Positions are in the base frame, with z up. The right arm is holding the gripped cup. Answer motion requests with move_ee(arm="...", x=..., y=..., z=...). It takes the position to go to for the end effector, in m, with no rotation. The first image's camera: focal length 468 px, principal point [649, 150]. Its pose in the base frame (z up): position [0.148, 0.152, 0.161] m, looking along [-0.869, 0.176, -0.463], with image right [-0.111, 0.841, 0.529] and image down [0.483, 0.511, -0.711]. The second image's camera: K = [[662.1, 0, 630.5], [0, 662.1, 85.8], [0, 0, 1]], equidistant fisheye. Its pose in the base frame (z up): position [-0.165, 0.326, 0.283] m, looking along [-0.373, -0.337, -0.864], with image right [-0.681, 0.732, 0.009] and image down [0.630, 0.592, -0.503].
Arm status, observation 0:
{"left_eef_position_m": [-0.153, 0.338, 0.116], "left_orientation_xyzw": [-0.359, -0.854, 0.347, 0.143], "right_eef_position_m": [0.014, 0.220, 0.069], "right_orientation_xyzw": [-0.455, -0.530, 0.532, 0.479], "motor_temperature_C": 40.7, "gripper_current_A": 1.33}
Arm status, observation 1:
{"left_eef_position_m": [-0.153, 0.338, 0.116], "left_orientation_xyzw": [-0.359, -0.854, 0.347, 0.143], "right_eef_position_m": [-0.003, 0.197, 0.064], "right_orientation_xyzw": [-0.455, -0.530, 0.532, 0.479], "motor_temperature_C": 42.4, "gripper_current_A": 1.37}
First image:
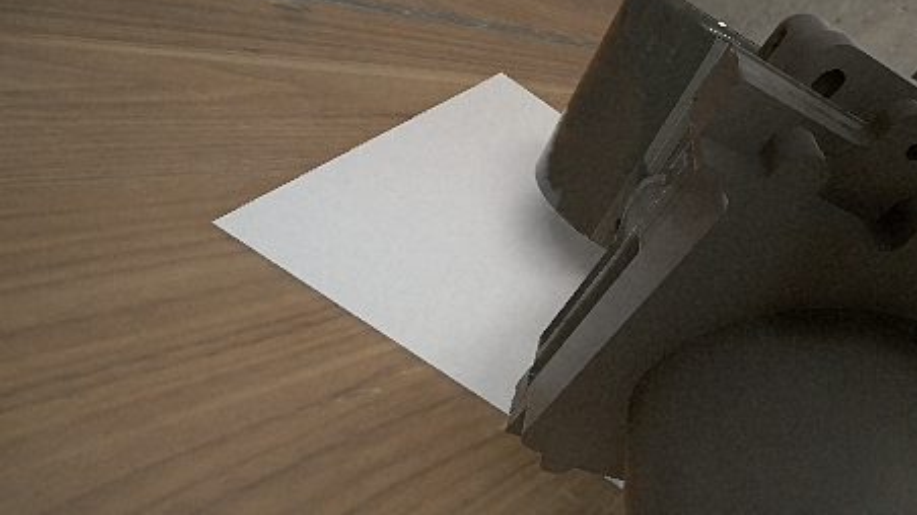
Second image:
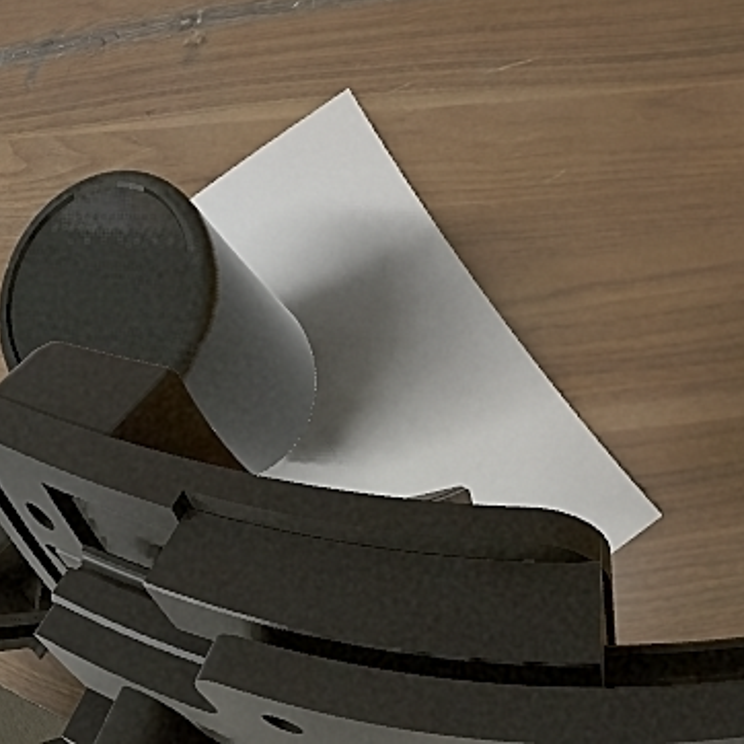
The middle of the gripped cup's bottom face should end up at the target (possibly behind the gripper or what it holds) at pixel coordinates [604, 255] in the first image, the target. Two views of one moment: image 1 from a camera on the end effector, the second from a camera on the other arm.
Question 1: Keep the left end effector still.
move_ee(arm="left", x=-0.153, y=0.338, z=0.116)
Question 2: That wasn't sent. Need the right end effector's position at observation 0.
[0.014, 0.220, 0.069]
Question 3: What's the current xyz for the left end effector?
[-0.153, 0.338, 0.116]
